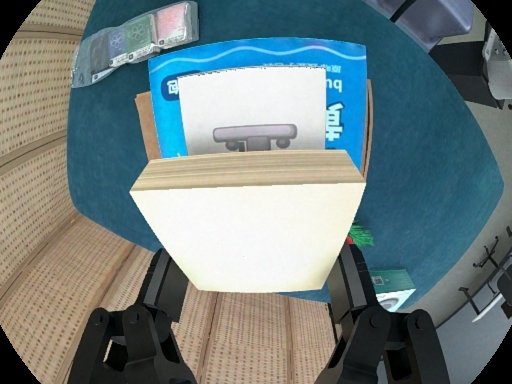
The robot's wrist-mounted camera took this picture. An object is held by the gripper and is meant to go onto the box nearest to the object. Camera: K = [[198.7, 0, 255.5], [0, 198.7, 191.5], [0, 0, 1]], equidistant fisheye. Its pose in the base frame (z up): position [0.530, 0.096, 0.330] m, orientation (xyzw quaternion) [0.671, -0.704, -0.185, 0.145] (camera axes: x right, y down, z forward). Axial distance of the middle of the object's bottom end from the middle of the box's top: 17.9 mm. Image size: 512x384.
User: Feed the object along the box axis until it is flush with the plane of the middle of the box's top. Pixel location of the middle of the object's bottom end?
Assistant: [254, 204]

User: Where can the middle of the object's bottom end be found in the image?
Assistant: [252, 224]

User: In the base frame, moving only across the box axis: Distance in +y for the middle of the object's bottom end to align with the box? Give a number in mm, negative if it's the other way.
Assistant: -1.9

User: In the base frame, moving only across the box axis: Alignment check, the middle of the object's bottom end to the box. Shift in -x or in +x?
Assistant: +x

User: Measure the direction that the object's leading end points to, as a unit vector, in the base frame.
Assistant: [0.23, 0.00, -0.97]

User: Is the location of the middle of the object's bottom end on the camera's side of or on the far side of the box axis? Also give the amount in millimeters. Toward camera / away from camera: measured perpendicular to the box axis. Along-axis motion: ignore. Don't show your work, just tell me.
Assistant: far side, 13.0 mm

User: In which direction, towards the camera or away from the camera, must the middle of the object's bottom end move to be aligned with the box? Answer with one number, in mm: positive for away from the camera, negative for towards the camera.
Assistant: -13.0

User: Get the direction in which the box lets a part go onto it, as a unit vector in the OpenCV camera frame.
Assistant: [0.04, -0.46, 0.89]

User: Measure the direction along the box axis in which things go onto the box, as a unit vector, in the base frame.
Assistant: [0.00, 0.00, -1.00]

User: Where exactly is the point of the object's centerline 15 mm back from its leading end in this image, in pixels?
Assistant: [250, 253]

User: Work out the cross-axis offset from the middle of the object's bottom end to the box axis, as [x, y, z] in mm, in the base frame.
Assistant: [12.9, -1.9, 0.0]

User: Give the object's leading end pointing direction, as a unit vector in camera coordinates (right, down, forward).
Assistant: [0.03, -0.65, 0.76]

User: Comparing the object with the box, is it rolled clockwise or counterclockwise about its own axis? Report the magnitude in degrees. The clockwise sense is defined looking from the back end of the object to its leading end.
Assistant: counterclockwise, 1 deg

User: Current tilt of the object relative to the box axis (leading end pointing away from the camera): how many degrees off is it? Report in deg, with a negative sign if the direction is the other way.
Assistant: -13

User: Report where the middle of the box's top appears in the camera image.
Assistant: [256, 182]

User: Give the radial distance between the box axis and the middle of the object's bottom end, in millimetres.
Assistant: 13.0 mm
